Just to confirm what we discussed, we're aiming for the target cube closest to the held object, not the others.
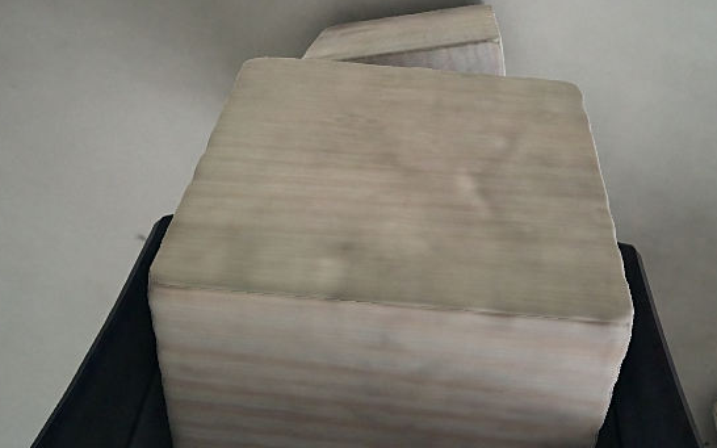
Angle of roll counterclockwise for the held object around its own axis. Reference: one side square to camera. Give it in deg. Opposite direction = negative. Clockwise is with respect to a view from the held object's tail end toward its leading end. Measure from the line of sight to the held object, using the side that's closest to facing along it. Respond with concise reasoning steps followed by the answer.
Across its leading end, its midline runs from (254, 184) to (554, 209)
Square to the camera, that would run from (253, 181) to (554, 212)
So it's rolled about 1° counterclockwise
=> 1
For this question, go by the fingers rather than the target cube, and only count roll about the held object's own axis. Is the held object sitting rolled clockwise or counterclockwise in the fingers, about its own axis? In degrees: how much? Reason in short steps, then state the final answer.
Across its leading end, its midline runs from (254, 184) to (554, 209)
Square in the fingers, that would run from (254, 186) to (555, 207)
So it's rolled about 1° clockwise
=> 1° clockwise
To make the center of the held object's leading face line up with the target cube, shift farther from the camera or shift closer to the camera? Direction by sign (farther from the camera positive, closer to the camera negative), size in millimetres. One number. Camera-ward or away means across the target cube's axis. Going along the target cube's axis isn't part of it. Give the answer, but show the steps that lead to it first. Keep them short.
Leading end at (403, 196), target cube at (411, 152)
Gap along the axis ≈ 21.7 mm
Pushed straight on, it lands at (410, 153)
Its miss has a component of 1.6 px farther from the camera
Scale that way ≈ 5.01 px/mm
Offset = 1.6 / 5.01 = 0.3 mm
=> -0.3
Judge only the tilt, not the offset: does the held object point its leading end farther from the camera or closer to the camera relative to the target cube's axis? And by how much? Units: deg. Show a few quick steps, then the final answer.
Leading end at (403, 196)
30 mm back along its center line: (390, 331)
If it were straight, that would be at (391, 283)
The difference has a component of 51.3 px farther from the camera
At about 6.6 px/mm, that's 51.3 / 6.6 = 7.8 mm
Its tail end leans asin(7.8 / 30) = 15° that way, so its leading end points closer to the camera
=> 15° closer
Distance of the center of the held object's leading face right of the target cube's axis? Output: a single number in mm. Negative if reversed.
-0.1
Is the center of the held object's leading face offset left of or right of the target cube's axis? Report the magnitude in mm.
0.1 mm left
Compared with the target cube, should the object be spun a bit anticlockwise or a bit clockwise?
anticlockwise
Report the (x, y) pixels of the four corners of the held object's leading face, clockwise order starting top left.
(246, 51), (583, 79), (532, 314), (260, 291)
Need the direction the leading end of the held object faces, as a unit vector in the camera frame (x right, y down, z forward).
[0.06, -0.59, 0.80]
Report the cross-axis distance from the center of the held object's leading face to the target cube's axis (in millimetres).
0.3
